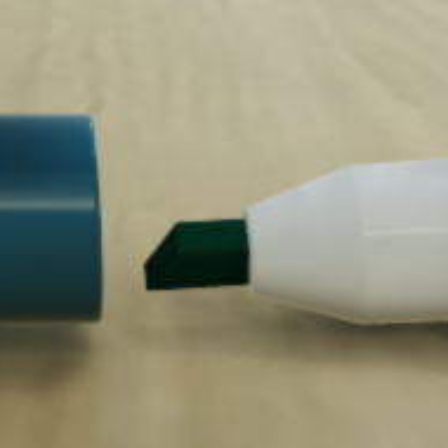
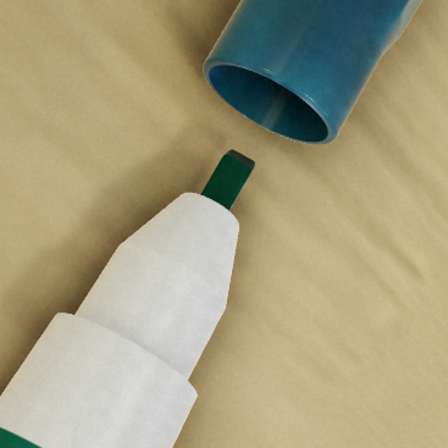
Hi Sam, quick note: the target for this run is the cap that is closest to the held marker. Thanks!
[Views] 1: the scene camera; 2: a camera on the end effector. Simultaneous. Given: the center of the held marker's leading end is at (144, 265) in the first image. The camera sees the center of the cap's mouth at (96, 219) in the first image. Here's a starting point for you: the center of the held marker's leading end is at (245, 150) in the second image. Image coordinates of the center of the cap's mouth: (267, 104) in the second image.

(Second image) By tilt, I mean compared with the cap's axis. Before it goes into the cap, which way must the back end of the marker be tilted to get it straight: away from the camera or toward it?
The back end must be tilted 4.1° away from the camera.

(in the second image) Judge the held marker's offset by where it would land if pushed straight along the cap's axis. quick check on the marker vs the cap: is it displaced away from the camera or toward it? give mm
away from the camera, 5.6 mm

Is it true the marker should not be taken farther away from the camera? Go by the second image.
Yes
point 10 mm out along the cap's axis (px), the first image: (240, 217)
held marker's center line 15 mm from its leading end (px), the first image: (347, 253)
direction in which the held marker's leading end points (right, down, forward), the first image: [-0.96, 0.08, -0.26]
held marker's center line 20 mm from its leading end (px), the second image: (148, 319)
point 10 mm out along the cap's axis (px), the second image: (217, 192)
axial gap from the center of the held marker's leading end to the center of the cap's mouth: 3.4 mm
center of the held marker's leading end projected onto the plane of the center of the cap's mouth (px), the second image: (262, 122)
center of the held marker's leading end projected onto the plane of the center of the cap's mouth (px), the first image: (96, 266)

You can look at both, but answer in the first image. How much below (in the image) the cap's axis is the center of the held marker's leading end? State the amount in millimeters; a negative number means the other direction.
3.4

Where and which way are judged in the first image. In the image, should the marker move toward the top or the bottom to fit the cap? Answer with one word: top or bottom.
top
